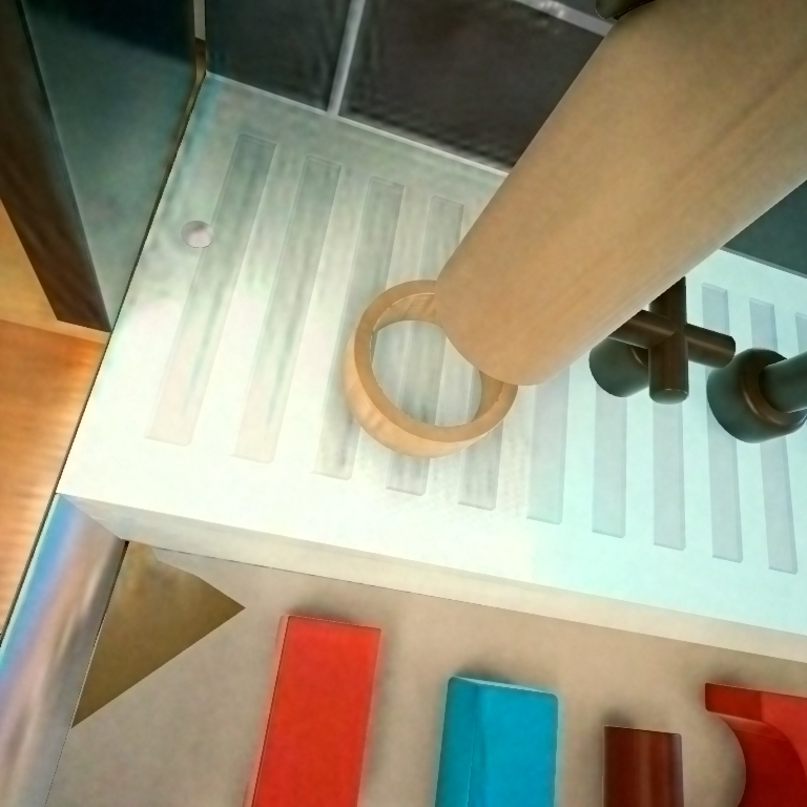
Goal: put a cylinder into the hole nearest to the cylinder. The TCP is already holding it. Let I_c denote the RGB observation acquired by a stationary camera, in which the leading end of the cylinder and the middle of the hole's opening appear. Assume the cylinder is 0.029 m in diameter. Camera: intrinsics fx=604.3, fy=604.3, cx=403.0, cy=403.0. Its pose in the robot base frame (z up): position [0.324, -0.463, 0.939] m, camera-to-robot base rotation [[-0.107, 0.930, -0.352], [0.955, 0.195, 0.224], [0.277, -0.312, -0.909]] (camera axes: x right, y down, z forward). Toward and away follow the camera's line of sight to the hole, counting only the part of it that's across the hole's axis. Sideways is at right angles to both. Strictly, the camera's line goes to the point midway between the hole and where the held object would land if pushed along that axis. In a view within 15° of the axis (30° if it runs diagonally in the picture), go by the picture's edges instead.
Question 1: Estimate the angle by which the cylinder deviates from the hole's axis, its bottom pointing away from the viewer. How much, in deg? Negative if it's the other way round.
-9.4

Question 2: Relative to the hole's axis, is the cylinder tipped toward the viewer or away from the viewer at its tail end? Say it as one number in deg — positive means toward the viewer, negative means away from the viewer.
-9.4

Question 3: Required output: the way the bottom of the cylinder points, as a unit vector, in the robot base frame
[0.14, -0.09, -0.99]

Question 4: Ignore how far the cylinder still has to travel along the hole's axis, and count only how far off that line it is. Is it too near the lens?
Yes

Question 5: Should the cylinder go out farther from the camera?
Yes

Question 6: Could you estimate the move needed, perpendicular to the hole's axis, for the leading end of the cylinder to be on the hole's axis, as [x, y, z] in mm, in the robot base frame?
[-3.0, -2.8, 0.0]

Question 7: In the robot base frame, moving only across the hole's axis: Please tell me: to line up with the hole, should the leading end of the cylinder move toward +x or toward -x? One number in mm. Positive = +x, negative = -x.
-3

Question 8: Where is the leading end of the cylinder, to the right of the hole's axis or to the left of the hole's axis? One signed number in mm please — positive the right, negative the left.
4

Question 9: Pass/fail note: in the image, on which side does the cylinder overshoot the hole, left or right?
Right
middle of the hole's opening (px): [440, 357]
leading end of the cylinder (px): [505, 316]
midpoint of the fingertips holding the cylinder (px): [722, 14]
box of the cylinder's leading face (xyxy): [433, 251, 571, 386]
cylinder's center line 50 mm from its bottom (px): [724, 84]
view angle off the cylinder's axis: 46.5°
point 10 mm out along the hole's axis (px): [455, 340]
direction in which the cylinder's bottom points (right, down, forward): [-0.37, 0.42, 0.83]
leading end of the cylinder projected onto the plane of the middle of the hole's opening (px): [450, 372]
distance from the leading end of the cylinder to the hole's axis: 4 mm
